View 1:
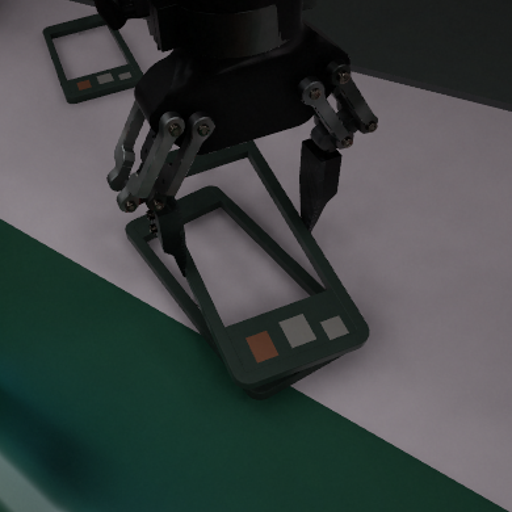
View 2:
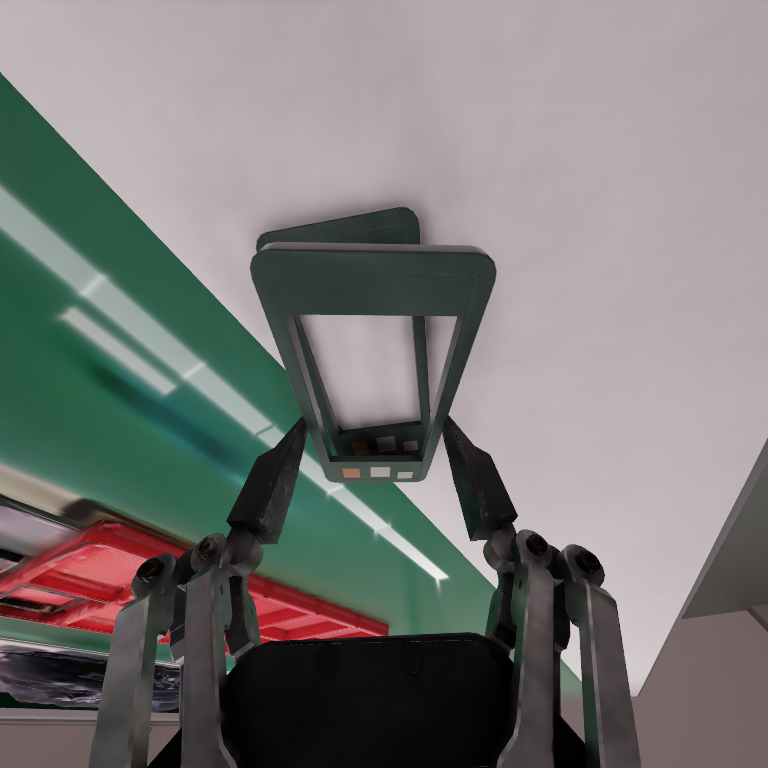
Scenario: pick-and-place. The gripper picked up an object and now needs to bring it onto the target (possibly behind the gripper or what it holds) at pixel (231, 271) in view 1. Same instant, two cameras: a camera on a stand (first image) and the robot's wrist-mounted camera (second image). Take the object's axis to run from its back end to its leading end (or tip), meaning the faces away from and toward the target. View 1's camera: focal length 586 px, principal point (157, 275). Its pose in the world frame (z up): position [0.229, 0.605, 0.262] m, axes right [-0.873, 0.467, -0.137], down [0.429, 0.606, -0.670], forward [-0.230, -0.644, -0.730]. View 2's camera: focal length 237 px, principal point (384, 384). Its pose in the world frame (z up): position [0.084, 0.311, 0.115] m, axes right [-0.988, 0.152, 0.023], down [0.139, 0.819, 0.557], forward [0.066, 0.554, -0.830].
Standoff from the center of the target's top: 25.5 mm
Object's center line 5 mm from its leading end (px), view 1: (242, 241)
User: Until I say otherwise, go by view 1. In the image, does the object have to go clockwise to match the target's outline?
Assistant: No.
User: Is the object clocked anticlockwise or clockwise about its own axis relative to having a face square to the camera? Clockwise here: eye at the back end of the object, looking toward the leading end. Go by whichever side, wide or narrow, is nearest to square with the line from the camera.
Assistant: Anticlockwise
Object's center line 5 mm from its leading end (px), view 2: (375, 417)
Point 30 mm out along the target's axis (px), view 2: (365, 406)
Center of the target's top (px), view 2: (367, 376)
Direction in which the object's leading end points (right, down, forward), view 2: [-0.01, -0.71, 0.70]
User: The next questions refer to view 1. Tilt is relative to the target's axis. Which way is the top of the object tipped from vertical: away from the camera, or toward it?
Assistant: toward
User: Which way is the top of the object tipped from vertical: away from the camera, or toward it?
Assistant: toward
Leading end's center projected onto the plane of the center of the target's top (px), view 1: (243, 275)
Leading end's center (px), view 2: (376, 410)
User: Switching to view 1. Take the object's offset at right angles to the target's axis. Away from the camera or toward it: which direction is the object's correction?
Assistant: Away from the camera.
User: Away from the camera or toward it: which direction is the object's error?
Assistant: Toward the camera.
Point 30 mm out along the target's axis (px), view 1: (228, 237)
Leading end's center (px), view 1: (241, 246)
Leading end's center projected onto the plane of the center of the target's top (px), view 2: (376, 384)
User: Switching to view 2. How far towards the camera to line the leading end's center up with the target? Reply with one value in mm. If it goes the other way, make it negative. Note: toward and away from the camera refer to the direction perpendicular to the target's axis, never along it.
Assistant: 5.9
